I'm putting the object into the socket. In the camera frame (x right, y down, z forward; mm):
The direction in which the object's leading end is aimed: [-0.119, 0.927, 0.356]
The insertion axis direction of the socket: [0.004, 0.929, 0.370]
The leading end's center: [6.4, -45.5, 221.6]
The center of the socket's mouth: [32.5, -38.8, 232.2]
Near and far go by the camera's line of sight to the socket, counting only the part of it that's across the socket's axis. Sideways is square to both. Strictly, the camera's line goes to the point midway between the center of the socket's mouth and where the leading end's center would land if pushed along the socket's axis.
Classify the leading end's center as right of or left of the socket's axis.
Left
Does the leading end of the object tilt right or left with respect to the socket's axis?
Left
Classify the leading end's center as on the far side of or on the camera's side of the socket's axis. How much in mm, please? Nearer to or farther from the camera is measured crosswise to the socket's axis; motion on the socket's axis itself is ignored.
9.6 mm to the camera's side
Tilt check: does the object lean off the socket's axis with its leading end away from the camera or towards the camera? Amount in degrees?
1 deg towards
